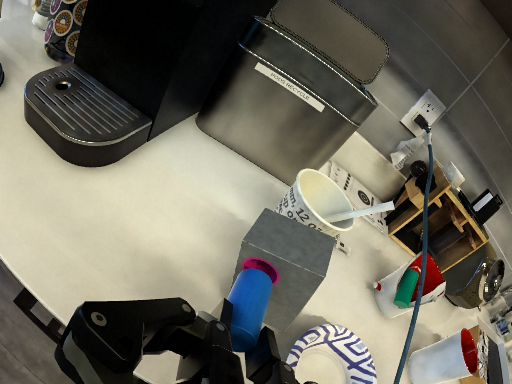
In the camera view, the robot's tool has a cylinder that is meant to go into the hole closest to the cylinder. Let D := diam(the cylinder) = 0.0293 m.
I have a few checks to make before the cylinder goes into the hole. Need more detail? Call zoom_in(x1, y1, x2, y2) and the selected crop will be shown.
zoom_in(170, 190, 320, 340)
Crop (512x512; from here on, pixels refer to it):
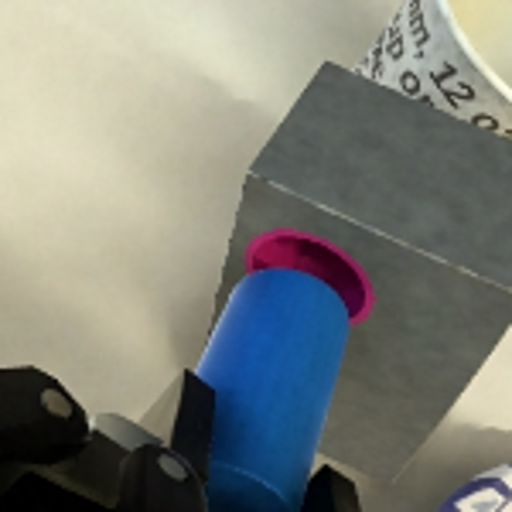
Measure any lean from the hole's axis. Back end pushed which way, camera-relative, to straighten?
Away from the camera.
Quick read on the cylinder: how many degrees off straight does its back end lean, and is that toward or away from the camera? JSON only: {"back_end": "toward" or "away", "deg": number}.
{"back_end": "toward", "deg": 14}
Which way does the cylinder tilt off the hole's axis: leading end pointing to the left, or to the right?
Left
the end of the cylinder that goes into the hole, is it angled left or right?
left
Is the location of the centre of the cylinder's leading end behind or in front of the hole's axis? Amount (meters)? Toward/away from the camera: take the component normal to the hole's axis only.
0.0004 m behind
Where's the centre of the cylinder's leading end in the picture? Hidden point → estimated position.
(289, 315)
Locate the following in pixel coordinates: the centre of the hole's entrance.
(307, 281)
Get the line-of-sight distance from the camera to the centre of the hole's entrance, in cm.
21.5 cm
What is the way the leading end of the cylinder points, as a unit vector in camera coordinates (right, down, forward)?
[0.21, -0.32, 0.92]
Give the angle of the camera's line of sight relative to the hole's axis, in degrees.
53
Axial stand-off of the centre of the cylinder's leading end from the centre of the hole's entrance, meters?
0.0114 m
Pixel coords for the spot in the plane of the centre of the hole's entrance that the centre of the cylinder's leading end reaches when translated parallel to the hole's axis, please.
(307, 282)
